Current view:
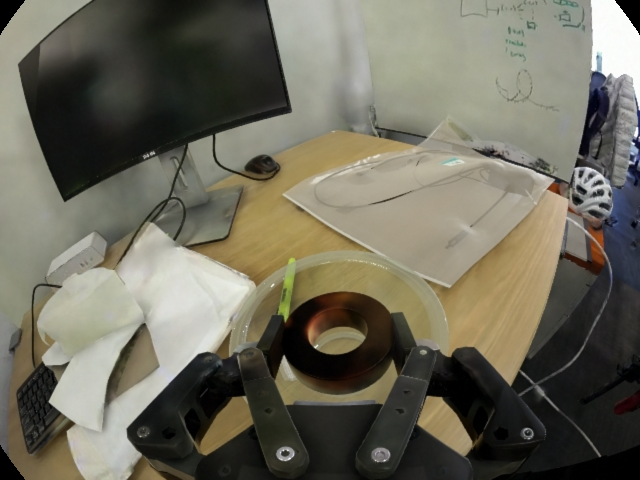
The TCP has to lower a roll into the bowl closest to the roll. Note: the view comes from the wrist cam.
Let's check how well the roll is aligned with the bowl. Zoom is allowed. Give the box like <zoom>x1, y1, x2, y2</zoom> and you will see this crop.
<zoom>170, 120, 530, 480</zoom>
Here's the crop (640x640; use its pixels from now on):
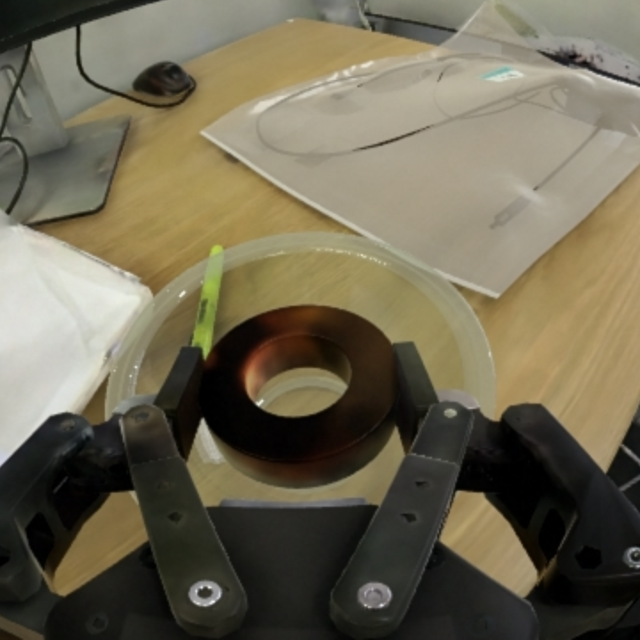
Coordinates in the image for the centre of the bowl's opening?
(297, 368)
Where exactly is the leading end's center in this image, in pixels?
(302, 405)
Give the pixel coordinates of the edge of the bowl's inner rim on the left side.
(129, 398)
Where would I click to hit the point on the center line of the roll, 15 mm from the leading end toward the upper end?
(298, 379)
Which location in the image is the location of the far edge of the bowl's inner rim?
(270, 250)
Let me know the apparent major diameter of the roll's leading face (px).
190 px
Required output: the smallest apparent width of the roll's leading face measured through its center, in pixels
150 px
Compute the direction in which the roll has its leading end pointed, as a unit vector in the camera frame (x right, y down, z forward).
[0.15, 0.85, 0.50]
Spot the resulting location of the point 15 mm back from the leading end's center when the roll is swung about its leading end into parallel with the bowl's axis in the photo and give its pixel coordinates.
(298, 385)
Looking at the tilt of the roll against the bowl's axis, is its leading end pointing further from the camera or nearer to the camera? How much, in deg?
nearer, 9°
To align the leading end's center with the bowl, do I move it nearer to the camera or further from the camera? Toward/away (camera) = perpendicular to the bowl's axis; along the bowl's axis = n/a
further
